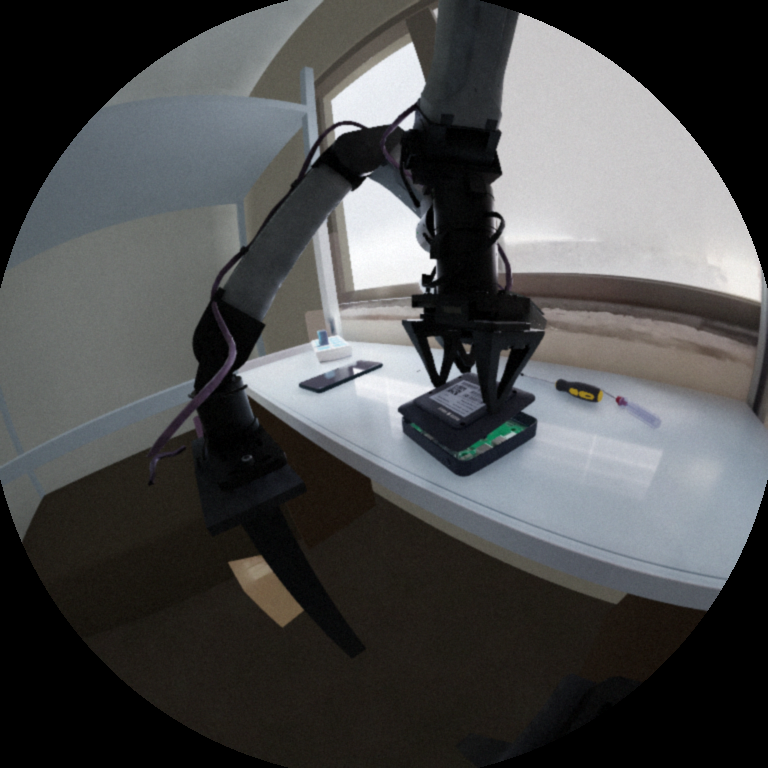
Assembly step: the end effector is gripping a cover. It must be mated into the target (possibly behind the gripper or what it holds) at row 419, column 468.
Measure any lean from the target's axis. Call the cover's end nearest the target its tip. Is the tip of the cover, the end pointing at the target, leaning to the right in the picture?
Yes
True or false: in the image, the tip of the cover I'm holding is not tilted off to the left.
True
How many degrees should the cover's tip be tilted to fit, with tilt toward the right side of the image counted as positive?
-7°
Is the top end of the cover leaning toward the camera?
Yes
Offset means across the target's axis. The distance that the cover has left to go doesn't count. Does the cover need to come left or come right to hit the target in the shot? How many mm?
Right, 4.1 mm
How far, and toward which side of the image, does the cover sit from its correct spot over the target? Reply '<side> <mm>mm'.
left 4.1mm
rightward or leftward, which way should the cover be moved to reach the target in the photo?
rightward
